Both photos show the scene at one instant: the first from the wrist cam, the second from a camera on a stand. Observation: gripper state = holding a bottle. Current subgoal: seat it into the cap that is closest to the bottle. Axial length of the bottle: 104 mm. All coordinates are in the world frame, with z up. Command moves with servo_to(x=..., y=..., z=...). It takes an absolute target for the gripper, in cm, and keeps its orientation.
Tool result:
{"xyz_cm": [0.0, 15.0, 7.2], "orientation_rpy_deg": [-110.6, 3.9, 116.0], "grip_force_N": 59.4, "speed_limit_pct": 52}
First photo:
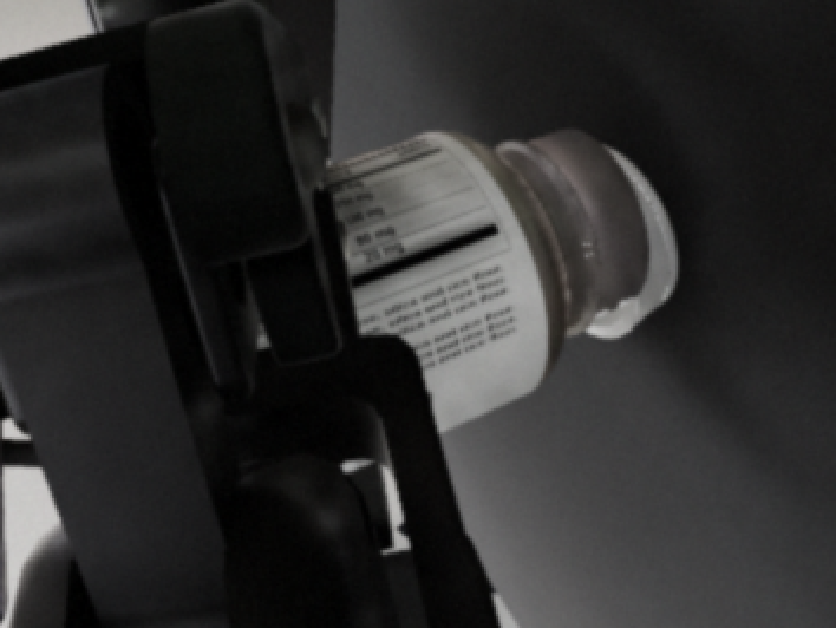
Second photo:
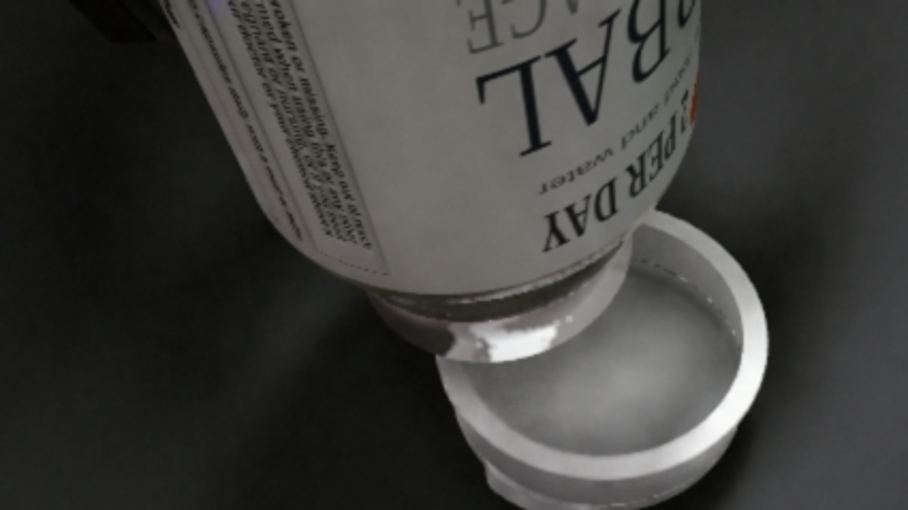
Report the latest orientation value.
[-110.6, 3.9, 116.0]
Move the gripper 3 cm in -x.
servo_to(x=-3.0, y=15.0, z=7.2)
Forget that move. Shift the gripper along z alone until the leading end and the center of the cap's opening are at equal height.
servo_to(x=0.0, y=15.0, z=7.0)
